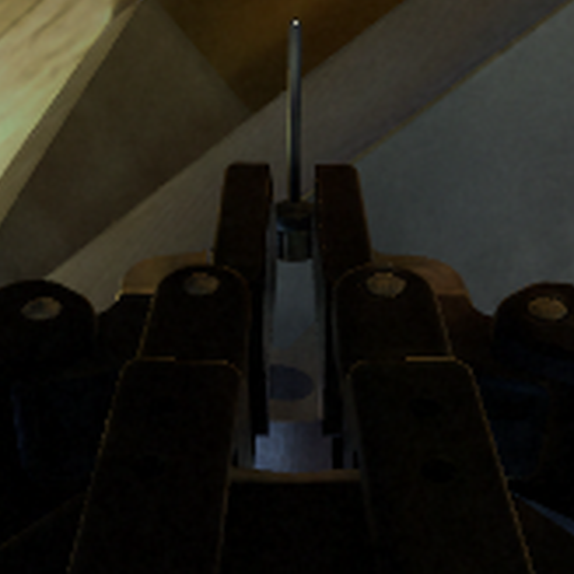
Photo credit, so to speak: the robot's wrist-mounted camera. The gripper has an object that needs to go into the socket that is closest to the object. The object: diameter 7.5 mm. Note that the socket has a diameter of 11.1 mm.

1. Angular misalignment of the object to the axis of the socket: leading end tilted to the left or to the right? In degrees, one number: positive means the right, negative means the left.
6.5
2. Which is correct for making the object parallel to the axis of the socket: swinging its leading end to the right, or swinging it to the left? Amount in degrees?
6.5° left
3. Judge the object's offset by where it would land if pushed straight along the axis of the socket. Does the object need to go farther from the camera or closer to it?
Closer to the camera, by 3.1 mm.
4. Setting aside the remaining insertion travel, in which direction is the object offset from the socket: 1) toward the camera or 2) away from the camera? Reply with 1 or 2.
2
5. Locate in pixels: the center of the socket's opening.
(281, 382)
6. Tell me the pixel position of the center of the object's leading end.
(293, 253)
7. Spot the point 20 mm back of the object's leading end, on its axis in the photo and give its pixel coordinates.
(294, 136)
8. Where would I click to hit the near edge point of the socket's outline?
(278, 400)
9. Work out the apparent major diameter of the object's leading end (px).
47
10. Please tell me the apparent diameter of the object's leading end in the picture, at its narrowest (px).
21
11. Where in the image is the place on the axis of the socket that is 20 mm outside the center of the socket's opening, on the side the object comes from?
(295, 276)
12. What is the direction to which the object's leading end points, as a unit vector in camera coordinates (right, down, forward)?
[-0.03, 0.94, 0.35]
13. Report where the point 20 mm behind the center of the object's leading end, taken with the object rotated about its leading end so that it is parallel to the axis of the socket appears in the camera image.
(309, 136)
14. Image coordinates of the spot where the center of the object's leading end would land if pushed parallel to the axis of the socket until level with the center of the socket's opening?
(277, 372)
